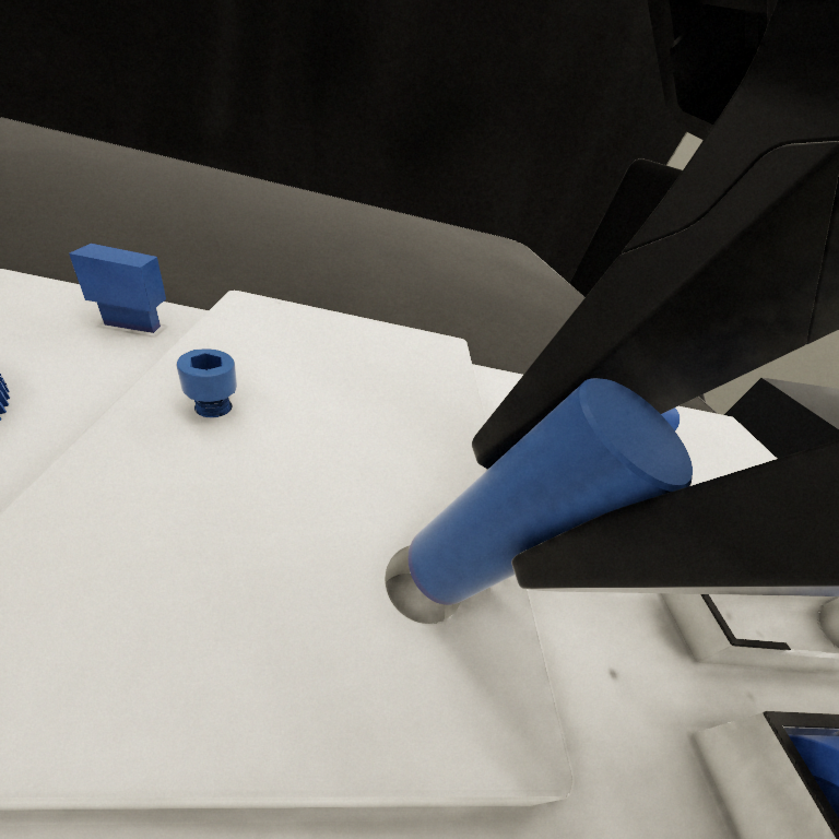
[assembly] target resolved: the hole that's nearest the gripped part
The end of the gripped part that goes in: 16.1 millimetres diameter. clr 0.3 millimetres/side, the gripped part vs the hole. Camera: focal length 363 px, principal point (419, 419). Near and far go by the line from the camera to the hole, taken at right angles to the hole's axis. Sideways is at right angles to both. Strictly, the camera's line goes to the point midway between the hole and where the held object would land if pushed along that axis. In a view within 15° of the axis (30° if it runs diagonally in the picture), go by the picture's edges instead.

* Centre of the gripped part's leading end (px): (442, 563)
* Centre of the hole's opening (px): (424, 580)
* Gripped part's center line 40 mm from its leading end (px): (577, 469)
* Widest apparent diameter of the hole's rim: 82 px
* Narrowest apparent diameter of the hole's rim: 72 px
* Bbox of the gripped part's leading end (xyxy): [407, 527, 474, 605]
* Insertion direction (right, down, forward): [-0.23, 0.75, 0.62]
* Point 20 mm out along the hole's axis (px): (451, 527)
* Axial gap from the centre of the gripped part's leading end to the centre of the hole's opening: 4.1 mm
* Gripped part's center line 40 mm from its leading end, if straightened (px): (518, 423)
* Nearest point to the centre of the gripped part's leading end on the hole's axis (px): (429, 571)
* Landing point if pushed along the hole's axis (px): (436, 573)
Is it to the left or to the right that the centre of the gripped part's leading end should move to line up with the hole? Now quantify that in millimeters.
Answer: Left, 1.6 mm
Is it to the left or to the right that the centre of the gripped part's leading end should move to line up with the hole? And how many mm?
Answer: Left, 1.6 mm
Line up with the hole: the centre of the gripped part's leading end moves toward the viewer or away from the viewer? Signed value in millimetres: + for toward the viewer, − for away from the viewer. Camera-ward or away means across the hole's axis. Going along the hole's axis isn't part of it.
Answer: 3.0
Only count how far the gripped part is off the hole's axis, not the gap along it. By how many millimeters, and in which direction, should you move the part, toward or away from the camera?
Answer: 3.0 mm toward the camera
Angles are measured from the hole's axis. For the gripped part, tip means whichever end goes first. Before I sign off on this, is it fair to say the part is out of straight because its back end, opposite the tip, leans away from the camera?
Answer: No
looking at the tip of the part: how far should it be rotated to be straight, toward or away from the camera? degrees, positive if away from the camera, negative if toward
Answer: -3°
